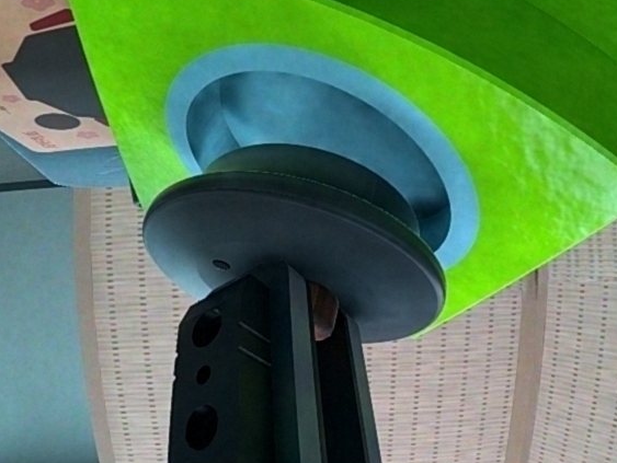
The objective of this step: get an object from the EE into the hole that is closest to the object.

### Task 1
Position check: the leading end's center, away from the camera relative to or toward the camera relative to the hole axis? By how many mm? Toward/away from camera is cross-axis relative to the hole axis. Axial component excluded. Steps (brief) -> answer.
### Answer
Leading end at (305, 222), hole at (309, 187)
Gap along the axis ≈ 7.0 mm
Pushed straight in, it lands at (318, 197)
Its miss has a component of 4.8 px away from the camera
Scale that way ≈ 2.34 px/mm
Offset = 4.8 / 2.34 = 2.1 mm
Final answer: Away, 2.1 mm
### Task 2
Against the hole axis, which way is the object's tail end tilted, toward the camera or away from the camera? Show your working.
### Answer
If it were straight, the object would be seen about 63° from end-on
It's seen about 58° from end-on
Its tail end leans 63 - 58 = 5° toward the camera, so its leading end points away from the camera
Final answer: Toward
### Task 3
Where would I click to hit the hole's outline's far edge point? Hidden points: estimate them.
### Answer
(282, 239)
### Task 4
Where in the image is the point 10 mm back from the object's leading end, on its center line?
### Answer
(294, 262)
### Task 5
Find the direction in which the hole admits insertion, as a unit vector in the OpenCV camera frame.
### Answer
[0.39, -0.86, 0.34]
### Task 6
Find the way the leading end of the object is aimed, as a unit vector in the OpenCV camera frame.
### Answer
[0.21, -0.89, 0.40]
